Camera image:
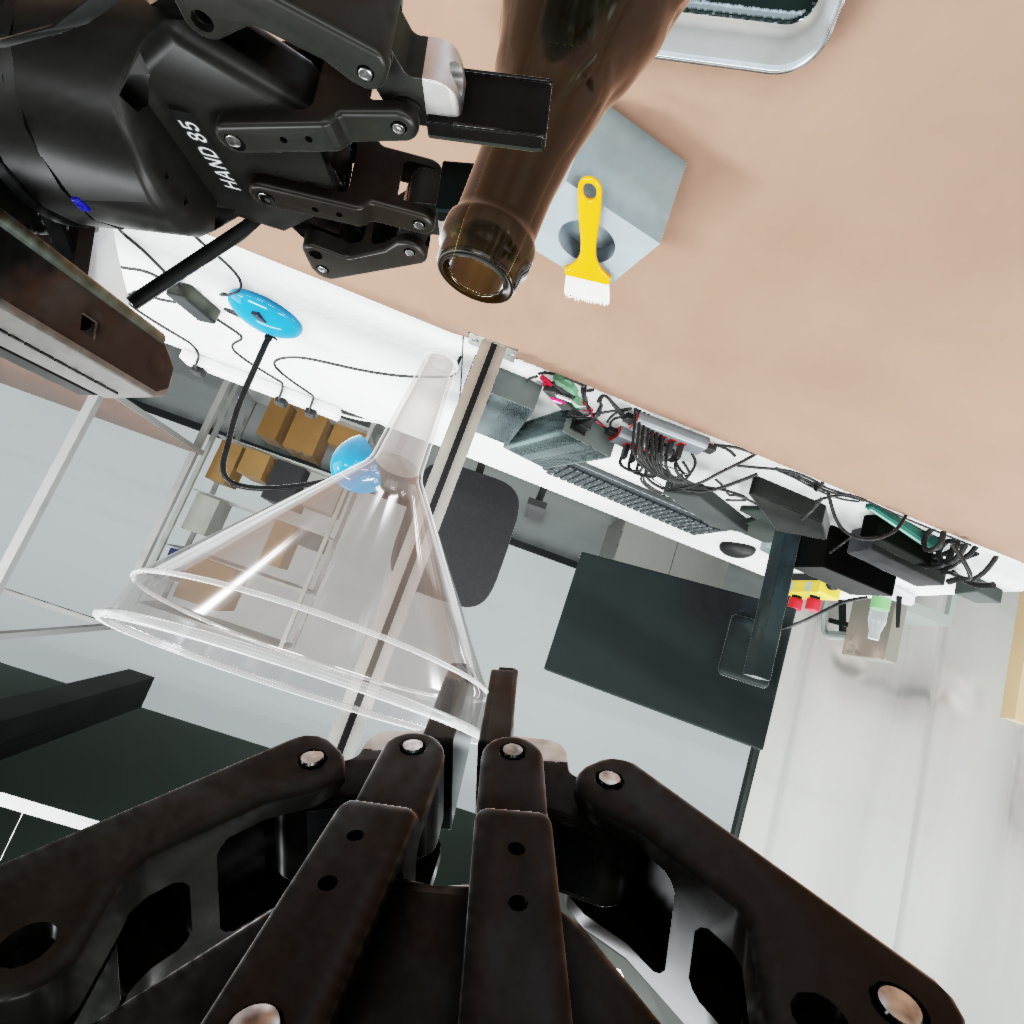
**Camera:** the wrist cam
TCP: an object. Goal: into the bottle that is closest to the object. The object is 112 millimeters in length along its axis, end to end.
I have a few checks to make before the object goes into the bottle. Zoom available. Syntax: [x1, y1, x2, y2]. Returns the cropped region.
[320, 200, 610, 490]
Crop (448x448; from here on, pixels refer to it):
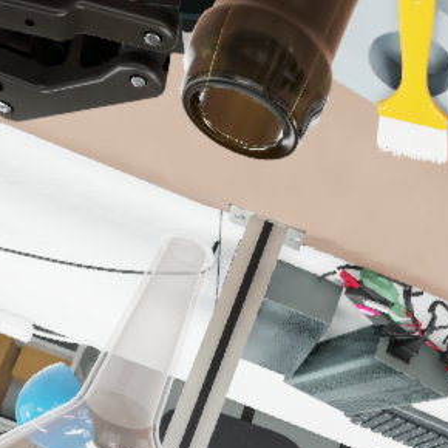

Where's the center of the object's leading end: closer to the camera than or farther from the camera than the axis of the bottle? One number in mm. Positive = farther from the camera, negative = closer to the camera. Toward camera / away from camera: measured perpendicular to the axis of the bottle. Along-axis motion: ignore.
3.0

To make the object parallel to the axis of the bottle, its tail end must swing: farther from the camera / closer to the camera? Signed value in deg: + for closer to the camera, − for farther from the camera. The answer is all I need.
-14

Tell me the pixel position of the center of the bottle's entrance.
(239, 120)

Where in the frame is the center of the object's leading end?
(188, 248)

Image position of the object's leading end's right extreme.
(214, 260)

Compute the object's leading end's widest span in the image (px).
58 px

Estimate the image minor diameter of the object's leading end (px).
34 px

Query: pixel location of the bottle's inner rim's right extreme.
(281, 140)

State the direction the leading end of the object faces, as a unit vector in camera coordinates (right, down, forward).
[0.27, -0.86, 0.42]

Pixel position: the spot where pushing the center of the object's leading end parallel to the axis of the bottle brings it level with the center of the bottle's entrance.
(236, 126)
